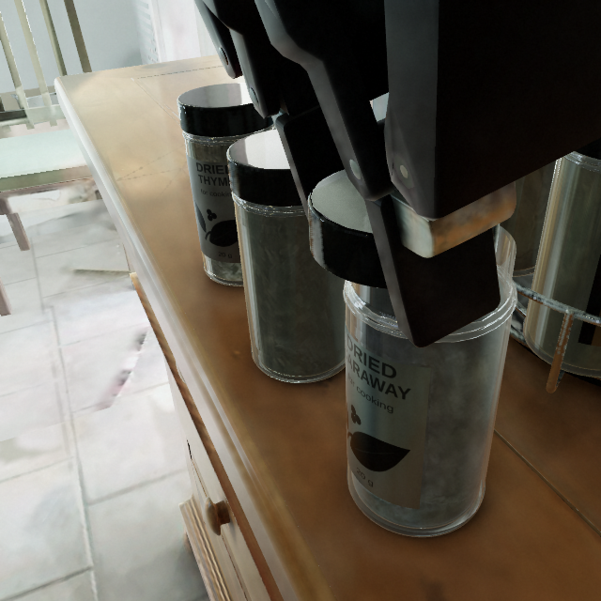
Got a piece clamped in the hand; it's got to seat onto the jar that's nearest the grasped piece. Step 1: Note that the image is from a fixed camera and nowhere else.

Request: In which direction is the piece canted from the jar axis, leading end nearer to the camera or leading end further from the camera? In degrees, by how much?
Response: further, 0.2°
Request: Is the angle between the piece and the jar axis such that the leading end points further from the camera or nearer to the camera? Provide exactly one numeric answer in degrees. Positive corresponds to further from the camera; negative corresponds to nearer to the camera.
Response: 0.2
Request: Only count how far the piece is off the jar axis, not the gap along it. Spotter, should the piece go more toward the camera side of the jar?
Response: No
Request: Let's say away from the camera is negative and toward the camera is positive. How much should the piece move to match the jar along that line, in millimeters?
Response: -4.4 mm
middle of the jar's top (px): (431,241)
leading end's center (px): (401,242)
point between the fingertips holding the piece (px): (398,273)
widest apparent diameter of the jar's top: 165 px
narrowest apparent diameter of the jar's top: 75 px
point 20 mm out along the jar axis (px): (437,163)
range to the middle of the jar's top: 15.5 cm
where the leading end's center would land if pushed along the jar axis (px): (400,248)
